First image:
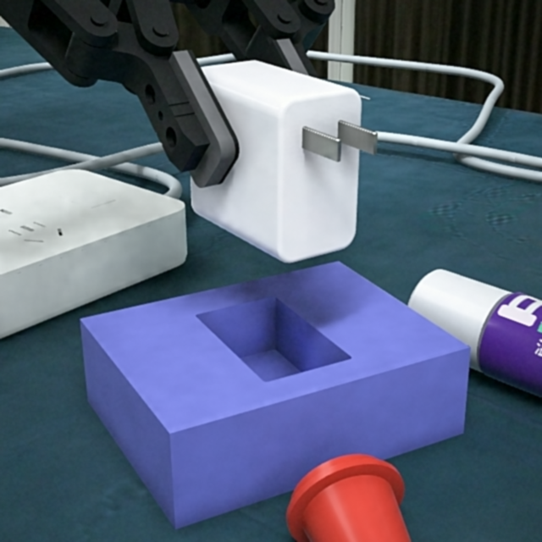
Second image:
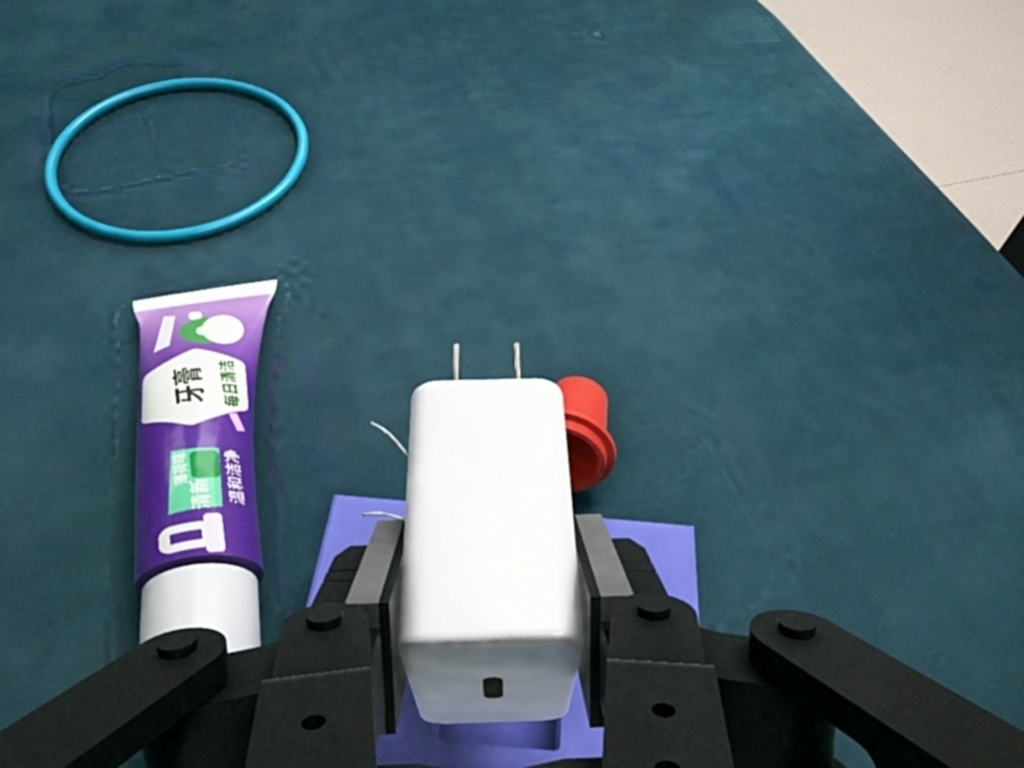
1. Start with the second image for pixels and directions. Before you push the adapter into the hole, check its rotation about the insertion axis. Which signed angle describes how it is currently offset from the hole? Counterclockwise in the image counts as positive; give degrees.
+7°
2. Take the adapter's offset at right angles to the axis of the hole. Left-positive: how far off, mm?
3.2 mm
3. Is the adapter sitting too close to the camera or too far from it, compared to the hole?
Too close
